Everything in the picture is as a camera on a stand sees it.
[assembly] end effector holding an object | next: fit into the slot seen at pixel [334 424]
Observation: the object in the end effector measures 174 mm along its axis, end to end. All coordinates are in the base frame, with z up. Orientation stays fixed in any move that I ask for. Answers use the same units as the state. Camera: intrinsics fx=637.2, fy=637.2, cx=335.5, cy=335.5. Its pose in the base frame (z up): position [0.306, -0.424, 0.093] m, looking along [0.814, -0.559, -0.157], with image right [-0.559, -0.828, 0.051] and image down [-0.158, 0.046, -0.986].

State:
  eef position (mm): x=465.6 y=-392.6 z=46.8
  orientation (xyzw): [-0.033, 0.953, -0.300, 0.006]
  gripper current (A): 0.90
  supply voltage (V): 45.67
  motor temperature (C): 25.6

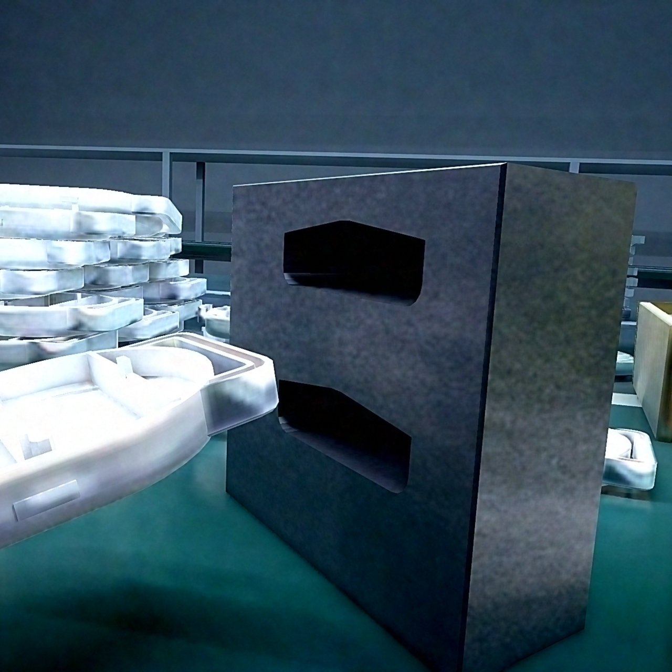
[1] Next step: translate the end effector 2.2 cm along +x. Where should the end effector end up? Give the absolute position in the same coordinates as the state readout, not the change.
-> x=487.6 y=-392.6 z=46.8
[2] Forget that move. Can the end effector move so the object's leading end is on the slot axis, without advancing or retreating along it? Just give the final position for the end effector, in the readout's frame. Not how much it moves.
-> x=459.5 y=-392.6 z=30.0
